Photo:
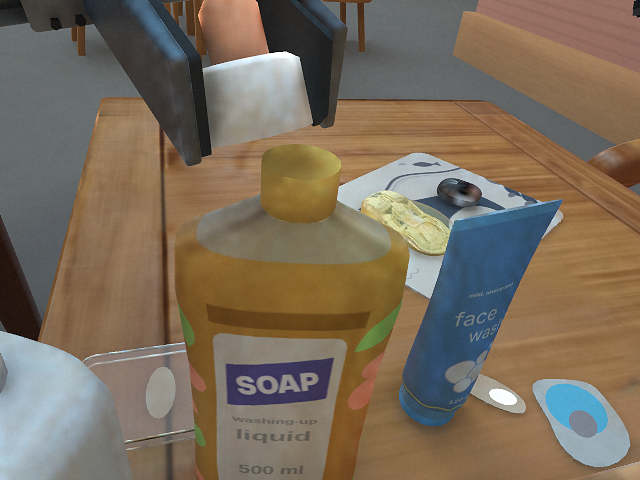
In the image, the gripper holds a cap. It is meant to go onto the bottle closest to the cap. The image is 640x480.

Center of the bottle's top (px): (301, 160)
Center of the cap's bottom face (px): (259, 134)
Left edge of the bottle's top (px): (261, 157)
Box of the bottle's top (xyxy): [261, 143, 341, 180]
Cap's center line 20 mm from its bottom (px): (240, 58)
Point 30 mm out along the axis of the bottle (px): (310, 61)
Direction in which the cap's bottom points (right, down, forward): [0.21, 0.92, 0.32]
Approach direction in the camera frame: [-0.10, 0.81, 0.57]
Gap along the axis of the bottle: 11.6 mm
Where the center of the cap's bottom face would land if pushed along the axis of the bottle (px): (258, 171)
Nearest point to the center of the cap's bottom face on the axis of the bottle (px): (304, 125)
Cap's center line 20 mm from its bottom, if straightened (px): (261, 59)

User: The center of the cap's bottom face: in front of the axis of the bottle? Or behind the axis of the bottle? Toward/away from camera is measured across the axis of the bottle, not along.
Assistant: In front

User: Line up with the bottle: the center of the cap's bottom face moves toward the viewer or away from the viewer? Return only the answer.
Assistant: Away

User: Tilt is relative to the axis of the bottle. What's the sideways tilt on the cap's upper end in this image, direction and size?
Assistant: Left, 17°

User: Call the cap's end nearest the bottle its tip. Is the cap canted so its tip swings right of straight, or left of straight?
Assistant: Right

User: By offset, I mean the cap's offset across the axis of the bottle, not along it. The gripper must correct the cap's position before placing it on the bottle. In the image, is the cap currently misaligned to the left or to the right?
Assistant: To the left

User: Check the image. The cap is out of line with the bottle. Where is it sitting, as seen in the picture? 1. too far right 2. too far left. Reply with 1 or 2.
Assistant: 2

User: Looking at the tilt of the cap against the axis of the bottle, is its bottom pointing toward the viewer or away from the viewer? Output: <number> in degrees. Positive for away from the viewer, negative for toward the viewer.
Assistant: -17

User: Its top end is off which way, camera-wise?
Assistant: Away from the camera.
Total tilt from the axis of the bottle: 24°
